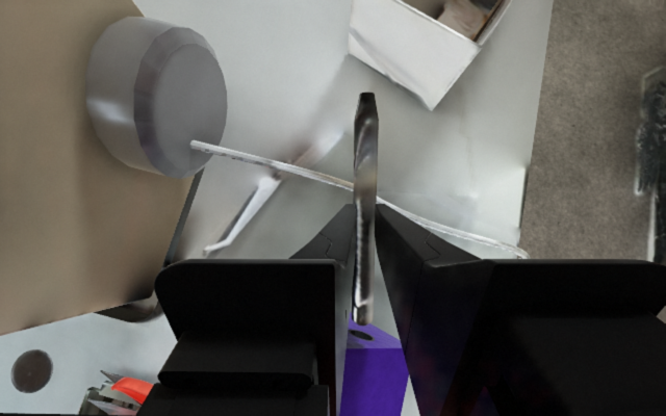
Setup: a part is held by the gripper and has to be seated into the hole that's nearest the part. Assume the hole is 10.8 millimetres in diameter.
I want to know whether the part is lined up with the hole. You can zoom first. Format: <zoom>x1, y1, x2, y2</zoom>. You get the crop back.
<zoom>300, 250, 440, 390</zoom>
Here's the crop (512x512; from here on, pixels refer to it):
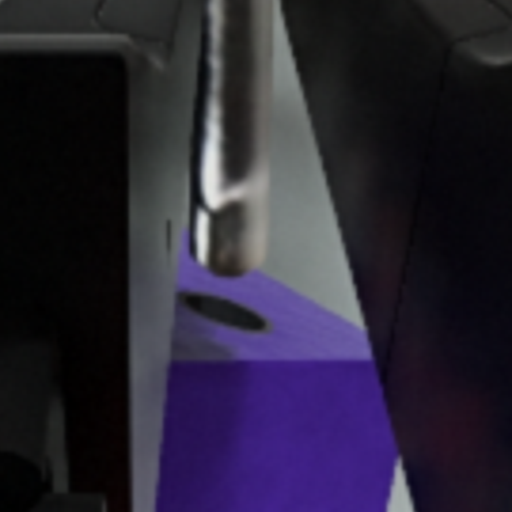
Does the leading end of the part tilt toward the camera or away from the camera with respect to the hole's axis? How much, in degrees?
21° away
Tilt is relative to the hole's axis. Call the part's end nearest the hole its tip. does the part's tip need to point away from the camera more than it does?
no
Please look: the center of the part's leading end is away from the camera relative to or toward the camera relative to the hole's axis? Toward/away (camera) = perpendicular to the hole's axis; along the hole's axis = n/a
toward
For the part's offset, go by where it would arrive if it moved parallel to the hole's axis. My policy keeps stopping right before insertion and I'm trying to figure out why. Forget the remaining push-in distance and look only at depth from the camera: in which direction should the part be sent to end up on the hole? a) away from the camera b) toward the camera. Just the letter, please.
a
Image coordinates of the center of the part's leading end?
[227, 264]
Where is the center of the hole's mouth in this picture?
[225, 311]
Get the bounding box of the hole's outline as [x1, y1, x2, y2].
[185, 294, 265, 329]
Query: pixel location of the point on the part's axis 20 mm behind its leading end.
[230, 118]
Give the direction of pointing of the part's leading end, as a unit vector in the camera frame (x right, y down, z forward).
[0.00, 0.99, 0.16]
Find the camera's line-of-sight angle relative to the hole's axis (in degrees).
75
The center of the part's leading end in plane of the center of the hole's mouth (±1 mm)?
no
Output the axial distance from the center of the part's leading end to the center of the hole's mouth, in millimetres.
7
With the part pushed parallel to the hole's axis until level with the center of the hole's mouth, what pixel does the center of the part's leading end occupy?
[213, 319]
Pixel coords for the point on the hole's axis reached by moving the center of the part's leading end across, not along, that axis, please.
[238, 258]
